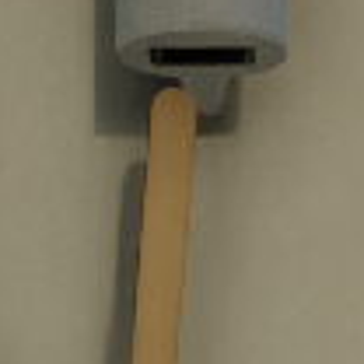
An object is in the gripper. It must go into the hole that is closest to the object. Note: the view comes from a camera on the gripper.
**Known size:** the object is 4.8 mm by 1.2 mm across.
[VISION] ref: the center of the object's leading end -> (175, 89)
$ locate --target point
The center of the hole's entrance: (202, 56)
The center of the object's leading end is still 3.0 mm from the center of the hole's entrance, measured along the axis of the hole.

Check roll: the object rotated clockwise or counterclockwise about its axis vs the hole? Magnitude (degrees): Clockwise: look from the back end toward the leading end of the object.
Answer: Hard to tell from this view: somewhere between 40° clockwise and 5° clockwise. I'd look again from closer, or from another side.

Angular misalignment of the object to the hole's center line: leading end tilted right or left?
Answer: right

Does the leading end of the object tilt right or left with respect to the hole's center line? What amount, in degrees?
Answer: 4° right

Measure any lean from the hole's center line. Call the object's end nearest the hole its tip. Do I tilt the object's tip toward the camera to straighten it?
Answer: Yes.

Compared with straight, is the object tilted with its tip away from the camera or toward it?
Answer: It's tilted with its tip away from the camera.

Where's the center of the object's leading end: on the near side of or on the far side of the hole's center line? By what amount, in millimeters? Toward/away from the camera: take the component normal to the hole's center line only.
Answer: 0.6 mm to the far side

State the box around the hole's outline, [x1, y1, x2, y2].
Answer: [157, 48, 246, 63]

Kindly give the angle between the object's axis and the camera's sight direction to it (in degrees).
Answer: 72

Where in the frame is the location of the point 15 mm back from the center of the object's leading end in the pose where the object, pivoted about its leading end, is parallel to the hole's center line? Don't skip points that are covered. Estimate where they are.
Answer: (172, 243)

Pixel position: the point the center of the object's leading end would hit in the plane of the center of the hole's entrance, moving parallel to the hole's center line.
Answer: (175, 57)
